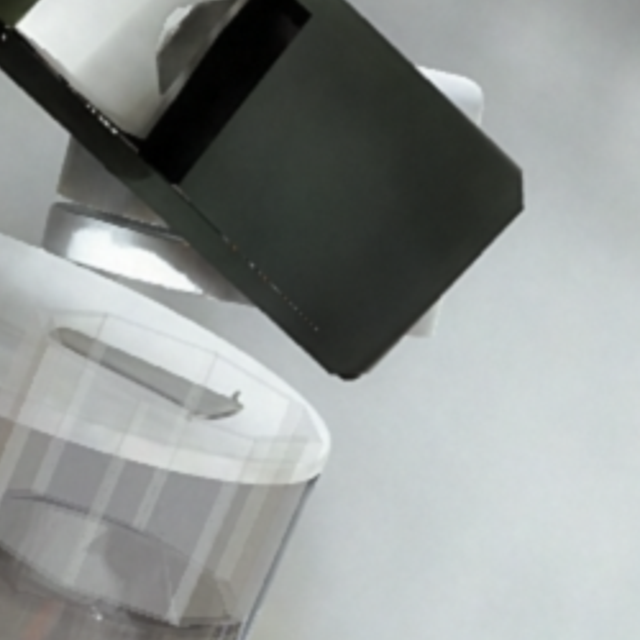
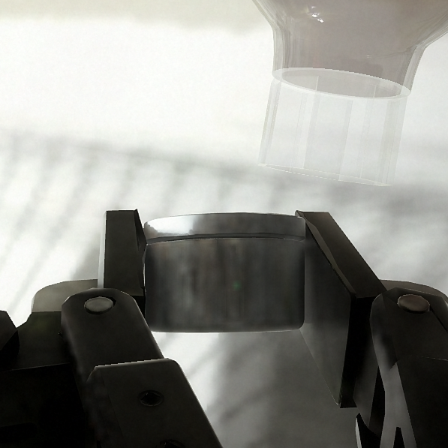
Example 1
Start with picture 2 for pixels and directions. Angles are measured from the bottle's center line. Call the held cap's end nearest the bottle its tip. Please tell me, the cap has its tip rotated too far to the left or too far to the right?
Too far to the left.
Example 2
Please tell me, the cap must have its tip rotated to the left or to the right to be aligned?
To the right.
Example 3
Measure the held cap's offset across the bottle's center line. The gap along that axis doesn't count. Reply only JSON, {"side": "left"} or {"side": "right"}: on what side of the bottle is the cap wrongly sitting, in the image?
{"side": "left"}
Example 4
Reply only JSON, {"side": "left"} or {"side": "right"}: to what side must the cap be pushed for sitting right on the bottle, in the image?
{"side": "right"}
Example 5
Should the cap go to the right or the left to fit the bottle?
It should go to the right.
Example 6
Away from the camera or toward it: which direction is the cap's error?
Toward the camera.
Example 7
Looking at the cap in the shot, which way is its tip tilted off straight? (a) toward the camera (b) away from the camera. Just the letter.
b
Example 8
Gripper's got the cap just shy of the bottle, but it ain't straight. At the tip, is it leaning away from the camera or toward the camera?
Away
